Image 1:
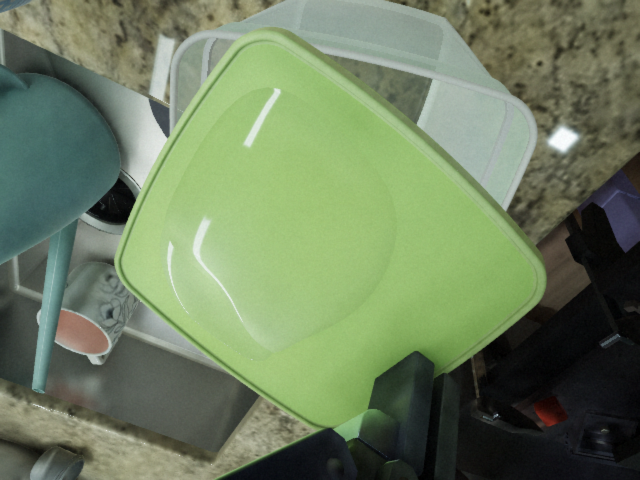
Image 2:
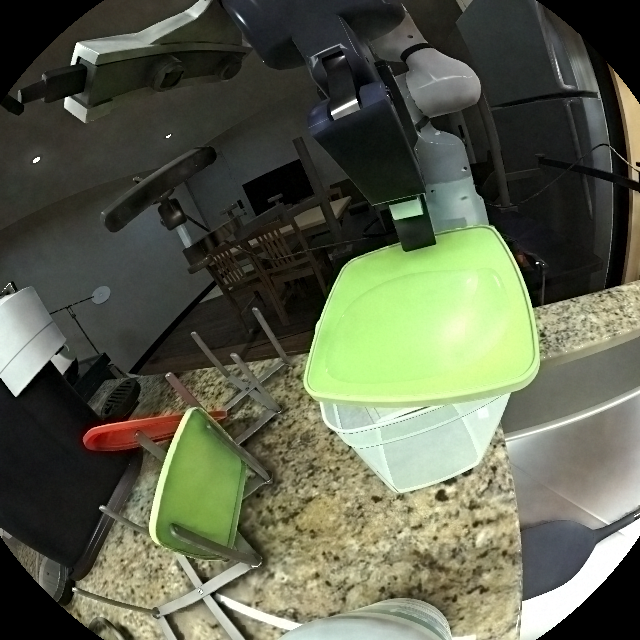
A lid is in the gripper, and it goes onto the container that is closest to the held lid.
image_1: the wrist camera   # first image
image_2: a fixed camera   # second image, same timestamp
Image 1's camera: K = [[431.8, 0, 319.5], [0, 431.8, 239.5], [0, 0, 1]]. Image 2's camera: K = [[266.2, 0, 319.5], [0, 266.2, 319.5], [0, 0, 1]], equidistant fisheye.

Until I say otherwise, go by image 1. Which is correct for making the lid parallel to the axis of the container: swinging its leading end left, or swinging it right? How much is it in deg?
8° left
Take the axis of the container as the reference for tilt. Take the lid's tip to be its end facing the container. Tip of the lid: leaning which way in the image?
Right
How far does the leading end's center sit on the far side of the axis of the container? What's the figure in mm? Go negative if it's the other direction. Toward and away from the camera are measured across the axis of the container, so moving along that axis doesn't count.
8
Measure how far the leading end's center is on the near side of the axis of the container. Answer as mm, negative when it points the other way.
-8
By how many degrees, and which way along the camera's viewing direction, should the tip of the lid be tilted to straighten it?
10° toward the camera
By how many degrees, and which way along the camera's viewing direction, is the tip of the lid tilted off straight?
10° away from the camera
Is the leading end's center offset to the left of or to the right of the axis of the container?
left
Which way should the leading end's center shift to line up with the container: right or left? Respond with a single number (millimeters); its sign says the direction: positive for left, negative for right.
-3
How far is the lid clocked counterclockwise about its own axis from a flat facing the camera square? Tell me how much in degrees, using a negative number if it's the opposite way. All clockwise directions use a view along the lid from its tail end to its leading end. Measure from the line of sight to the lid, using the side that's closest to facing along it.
-12
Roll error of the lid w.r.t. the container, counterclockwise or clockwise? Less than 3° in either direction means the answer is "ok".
clockwise
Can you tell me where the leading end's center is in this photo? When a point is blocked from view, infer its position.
[304, 267]
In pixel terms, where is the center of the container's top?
[326, 219]
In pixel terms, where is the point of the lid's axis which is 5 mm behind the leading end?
[300, 276]
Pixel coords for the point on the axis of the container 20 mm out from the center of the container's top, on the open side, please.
[317, 259]
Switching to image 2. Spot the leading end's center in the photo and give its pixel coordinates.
[416, 305]
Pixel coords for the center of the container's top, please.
[405, 331]
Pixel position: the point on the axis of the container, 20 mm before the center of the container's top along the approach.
[397, 301]
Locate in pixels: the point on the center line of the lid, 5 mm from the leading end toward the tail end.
[413, 298]
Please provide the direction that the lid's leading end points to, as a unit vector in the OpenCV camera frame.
[0.51, 0.64, 0.57]
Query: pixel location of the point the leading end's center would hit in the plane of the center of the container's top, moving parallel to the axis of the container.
[421, 329]
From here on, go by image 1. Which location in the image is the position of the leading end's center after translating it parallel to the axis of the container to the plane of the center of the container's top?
[313, 235]
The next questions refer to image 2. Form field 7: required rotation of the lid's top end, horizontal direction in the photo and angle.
Right, 8°
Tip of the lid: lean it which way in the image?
Left
